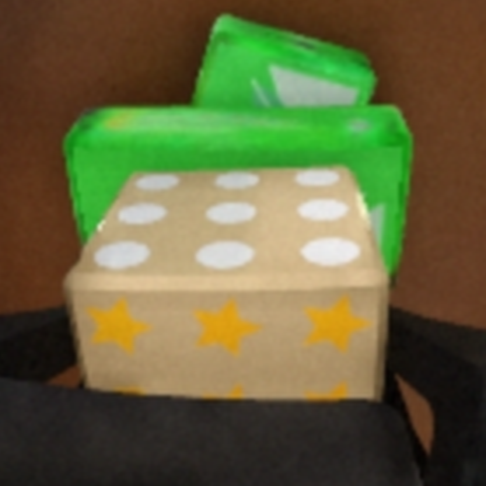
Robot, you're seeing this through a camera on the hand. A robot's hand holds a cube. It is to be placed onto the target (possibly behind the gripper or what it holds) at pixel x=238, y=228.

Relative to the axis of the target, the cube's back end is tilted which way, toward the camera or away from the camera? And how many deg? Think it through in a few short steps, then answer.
Leading end at [244, 267]
30 mm back along its center line: [238, 335]
If it were straight, that would be at [239, 351]
The difference has a component of 14.5 px toward the camera
At about 3.38 px/mm, that's 14.5 / 3.38 = 4.3 mm
Its back end leans asin(4.3 / 30) = 8° that way, so its leading end points away from the camera
Answer: Toward, 8°

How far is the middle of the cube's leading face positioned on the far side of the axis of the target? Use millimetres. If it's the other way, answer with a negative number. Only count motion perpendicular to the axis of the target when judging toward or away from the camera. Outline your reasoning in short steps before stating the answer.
Leading end at [244, 267], target at [238, 228]
Gap along the axis ≈ 5.3 mm
Pushed straight on, it lands at [245, 255]
Its miss has a component of 26.1 px away from the camera
Scale that way ≈ 3.23 px/mm
Offset = 26.1 / 3.23 = 8.1 mm
Answer: 8.1

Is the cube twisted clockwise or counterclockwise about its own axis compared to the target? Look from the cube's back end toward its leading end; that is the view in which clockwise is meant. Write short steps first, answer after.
Across its leading end, its midline runs from [140, 268] to [350, 263]
Matched to the target, that would run from [140, 265] to [350, 266]
So it's rolled about 2° counterclockwise
Answer: Counterclockwise

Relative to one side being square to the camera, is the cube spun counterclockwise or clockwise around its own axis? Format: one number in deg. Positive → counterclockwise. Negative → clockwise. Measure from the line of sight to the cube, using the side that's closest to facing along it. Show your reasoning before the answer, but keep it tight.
Across its leading end, its midline runs from [140, 268] to [350, 263]
Square to the camera, that would run from [139, 256] to [349, 275]
So it's rolled about 8° counterclockwise
Answer: 8
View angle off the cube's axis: 29°
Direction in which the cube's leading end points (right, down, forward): [0.04, -0.20, 0.98]
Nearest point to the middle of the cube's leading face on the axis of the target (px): [237, 240]
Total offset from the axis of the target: 8.4 mm
